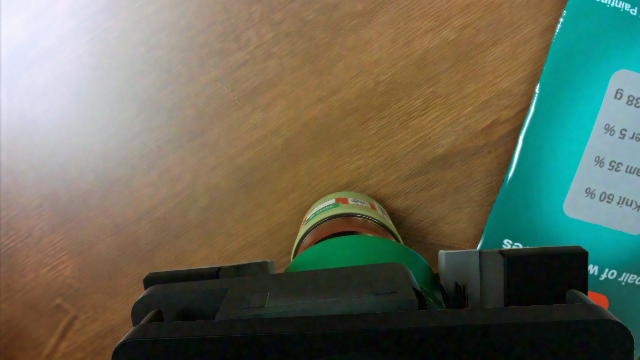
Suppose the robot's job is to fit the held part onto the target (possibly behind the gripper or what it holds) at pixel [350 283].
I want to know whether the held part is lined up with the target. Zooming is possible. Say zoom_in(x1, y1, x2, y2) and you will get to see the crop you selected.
zoom_in(200, 50, 510, 360)
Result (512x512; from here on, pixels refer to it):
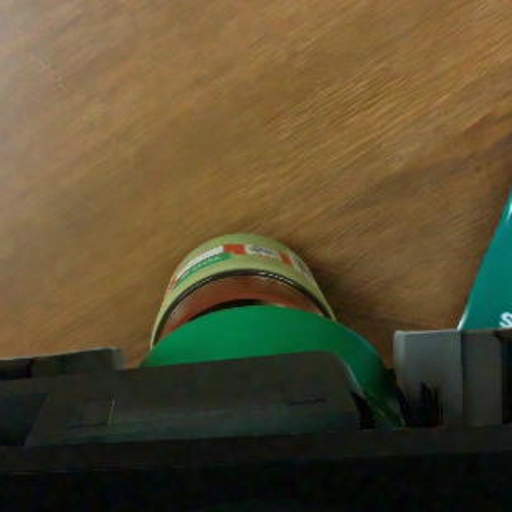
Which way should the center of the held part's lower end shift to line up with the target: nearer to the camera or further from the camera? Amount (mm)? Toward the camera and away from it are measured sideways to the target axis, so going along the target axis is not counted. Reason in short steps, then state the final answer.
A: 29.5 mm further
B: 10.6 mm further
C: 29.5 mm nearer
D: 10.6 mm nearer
Leading end at (260, 410), target at (248, 384)
Gap along the axis ≈ 39.8 mm
Pushed straight on, it lands at (253, 351)
Its miss has a component of 32.4 px nearer to the camera
Scale that way ≈ 3.06 px/mm
Offset = 32.4 / 3.06 = 10.6 mm
Final answer: B
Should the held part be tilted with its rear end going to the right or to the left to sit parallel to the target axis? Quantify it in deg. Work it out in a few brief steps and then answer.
Leading end at (260, 410)
10 mm back along its center line: (262, 441)
If it were straight, that would be at (262, 429)
The difference has a component of 1.5 px to the left
At about 4.21 px/mm, that's 1.5 / 4.21 = 0.4 mm
Its rear end leans asin(0.4 / 10) = 2° that way, so its leading end points to the right
Final answer: Right, 2°
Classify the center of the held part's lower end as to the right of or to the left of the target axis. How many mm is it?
Right, 2.7 mm
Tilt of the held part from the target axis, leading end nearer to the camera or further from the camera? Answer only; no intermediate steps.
Nearer
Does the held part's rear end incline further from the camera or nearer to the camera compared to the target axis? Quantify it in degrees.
Further, 20°
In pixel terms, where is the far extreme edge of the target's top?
(256, 472)
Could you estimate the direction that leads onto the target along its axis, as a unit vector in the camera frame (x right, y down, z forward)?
[0.04, -0.18, 0.98]
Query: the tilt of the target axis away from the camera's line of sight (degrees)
24°
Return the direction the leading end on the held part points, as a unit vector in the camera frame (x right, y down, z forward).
[0.04, -0.50, 0.87]
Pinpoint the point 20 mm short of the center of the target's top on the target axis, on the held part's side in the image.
(250, 414)
